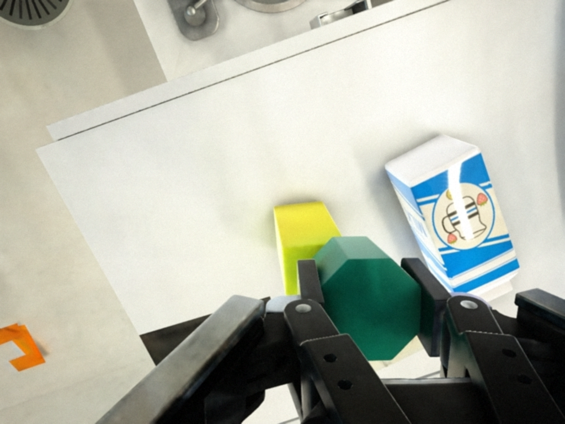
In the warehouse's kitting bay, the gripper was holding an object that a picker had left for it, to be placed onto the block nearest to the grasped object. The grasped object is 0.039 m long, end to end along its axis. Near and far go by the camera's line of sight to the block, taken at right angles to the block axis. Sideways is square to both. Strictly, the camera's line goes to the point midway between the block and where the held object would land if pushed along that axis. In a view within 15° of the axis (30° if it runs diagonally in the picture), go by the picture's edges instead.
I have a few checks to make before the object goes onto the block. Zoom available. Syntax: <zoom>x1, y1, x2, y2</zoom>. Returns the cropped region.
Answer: <zoom>240, 220, 440, 420</zoom>
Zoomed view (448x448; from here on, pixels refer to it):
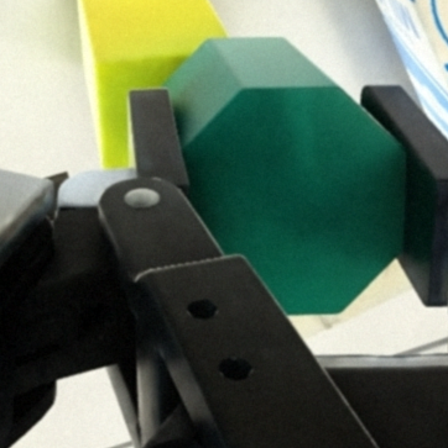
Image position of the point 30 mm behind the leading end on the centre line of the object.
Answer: [279, 182]
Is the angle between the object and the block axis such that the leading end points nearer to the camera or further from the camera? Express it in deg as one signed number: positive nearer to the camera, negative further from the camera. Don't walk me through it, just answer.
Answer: -12.5
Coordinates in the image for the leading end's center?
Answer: [246, 129]
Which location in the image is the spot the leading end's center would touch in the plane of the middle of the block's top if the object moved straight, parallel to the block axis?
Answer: [236, 108]
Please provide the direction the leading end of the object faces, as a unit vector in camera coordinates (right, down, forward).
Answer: [-0.02, -0.14, 0.99]
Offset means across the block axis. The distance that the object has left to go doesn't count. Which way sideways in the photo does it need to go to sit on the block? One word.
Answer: left
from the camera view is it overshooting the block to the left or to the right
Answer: to the right
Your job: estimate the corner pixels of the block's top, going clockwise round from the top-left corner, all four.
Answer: [93, 64], [239, 48], [242, 172], [104, 188]
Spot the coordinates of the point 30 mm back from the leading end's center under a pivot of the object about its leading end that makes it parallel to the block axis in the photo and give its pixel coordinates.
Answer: [290, 216]
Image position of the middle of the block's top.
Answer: [170, 120]
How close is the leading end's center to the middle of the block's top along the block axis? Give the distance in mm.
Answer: 8.8 mm
